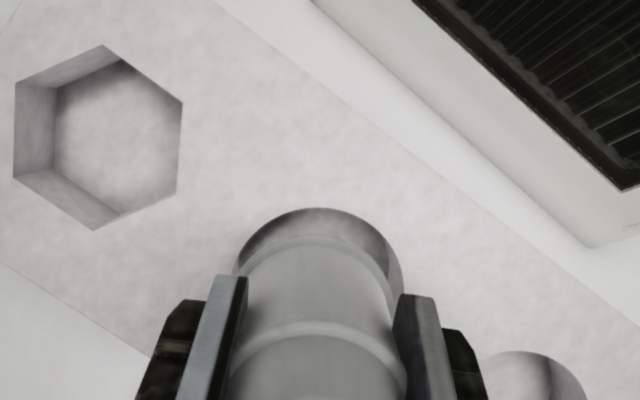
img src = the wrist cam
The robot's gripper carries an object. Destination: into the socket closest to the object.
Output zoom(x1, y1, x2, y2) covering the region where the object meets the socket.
zoom(50, 60, 390, 400)
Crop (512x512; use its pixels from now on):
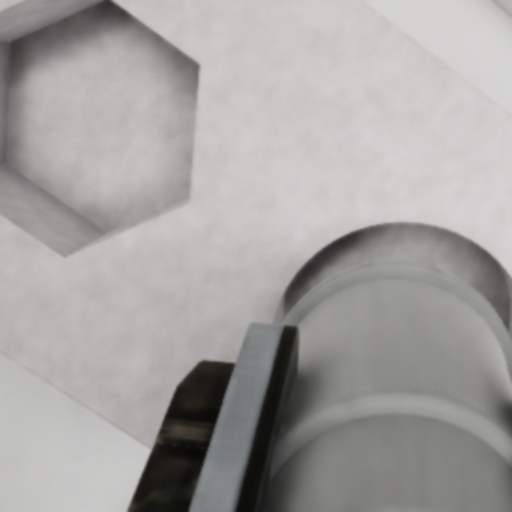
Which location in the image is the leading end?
[392, 379]
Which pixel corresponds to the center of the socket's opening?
[402, 351]
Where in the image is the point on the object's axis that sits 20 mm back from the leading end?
[394, 426]
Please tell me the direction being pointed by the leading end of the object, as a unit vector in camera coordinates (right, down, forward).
[-0.03, -0.16, 0.99]
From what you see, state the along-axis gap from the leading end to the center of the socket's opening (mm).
5 mm
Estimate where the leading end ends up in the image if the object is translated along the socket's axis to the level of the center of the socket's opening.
[391, 368]
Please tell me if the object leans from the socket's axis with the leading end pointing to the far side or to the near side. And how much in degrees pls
0°
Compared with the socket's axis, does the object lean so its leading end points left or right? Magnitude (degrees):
right, 1°
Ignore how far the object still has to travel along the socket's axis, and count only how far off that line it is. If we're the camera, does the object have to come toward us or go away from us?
toward us
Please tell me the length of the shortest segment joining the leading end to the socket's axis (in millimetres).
4 mm
